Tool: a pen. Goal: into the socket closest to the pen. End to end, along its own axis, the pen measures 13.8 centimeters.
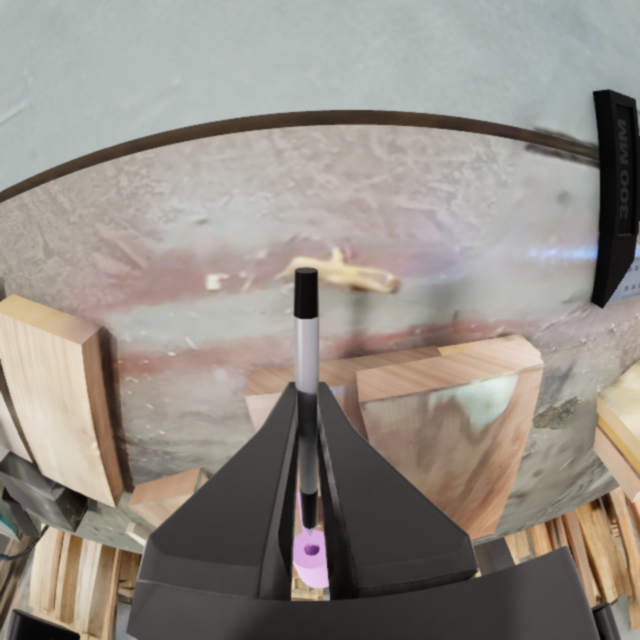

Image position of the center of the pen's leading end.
(310, 534)
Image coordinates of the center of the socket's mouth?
(311, 549)
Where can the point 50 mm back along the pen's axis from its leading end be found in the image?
(308, 480)
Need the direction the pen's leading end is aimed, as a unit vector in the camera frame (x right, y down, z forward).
[-0.01, 0.91, 0.41]
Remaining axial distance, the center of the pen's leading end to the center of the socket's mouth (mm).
19.1 mm
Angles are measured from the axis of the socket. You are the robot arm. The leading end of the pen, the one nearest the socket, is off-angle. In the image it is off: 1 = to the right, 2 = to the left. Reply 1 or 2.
2
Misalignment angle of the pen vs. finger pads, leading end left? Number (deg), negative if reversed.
0
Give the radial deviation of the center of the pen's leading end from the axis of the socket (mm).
1.6 mm
